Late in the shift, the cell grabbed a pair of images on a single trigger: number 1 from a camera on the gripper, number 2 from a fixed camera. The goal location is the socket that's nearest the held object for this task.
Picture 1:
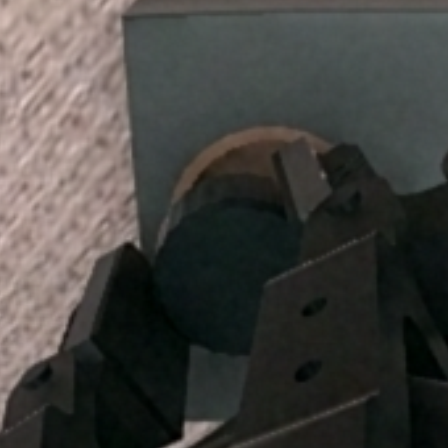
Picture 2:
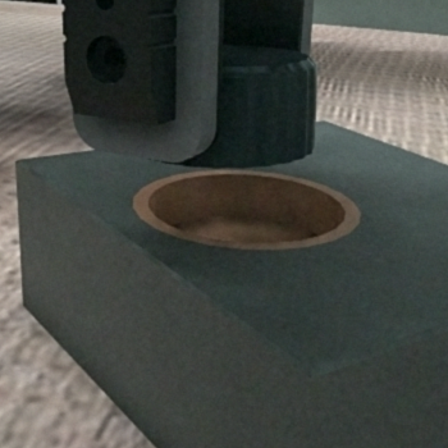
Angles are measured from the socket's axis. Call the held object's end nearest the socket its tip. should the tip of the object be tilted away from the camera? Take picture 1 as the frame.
no
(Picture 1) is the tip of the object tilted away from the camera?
yes
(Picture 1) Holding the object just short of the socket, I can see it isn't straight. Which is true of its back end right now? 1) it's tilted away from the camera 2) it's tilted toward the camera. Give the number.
2
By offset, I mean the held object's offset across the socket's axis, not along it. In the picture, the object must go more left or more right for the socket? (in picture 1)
More right
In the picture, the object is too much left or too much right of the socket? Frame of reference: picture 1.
Too much left
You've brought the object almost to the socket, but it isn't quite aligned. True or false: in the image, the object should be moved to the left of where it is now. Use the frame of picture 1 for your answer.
False
